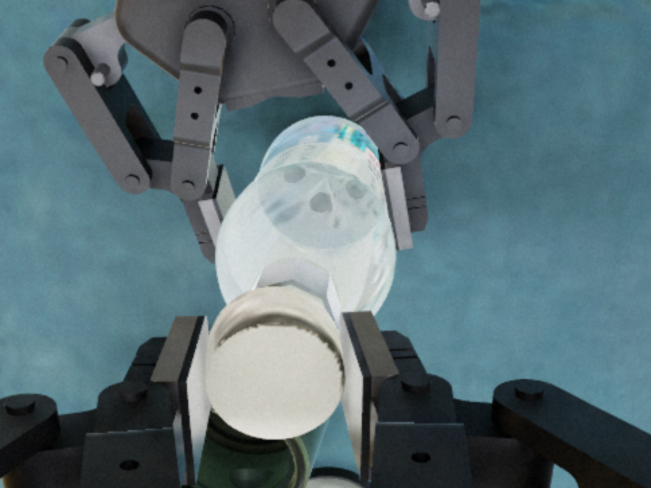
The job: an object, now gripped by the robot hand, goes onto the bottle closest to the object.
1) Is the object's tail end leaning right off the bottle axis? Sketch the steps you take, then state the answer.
Leading end at x=274, y=343
10 mm back along its center line: x=274, y=364
If it were straight, that would be at x=268, y=364
The difference has a component of 6.4 px right
At about 4.49 px/mm, that's 6.4 / 4.49 = 1.4 mm
Its tail end leans asin(1.4 / 10) = 8° that way, so its leading end points left
=> Yes
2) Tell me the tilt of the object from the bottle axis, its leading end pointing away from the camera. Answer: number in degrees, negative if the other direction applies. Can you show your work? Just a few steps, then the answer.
Leading end at x=274, y=343
10 mm back along its center line: x=274, y=364
If it were straight, that would be at x=268, y=364
The difference has a component of 1.7 px towards the camera
At about 3.82 px/mm, that's 1.7 / 3.82 = 0.4 mm
Its tail end leans asin(0.4 / 10) = 2° that way, so its leading end points away from the camera
=> 2
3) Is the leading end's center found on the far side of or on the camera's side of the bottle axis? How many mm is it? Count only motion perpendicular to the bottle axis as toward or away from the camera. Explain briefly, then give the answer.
Leading end at x=274, y=343, bottle at x=288, y=324
Gap along the axis ≈ 15.8 mm
Pushed straight on, it lands at x=282, y=315
Its miss has a component of 7.9 px towards the camera
Scale that way ≈ 3.45 px/mm
Offset = 7.9 / 3.45 = 2.3 mm
=> Camera's side, 2.3 mm
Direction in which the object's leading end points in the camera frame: [-0.02, -0.27, 0.96]
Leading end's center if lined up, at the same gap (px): x=280, y=354
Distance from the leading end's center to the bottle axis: 3.2 mm
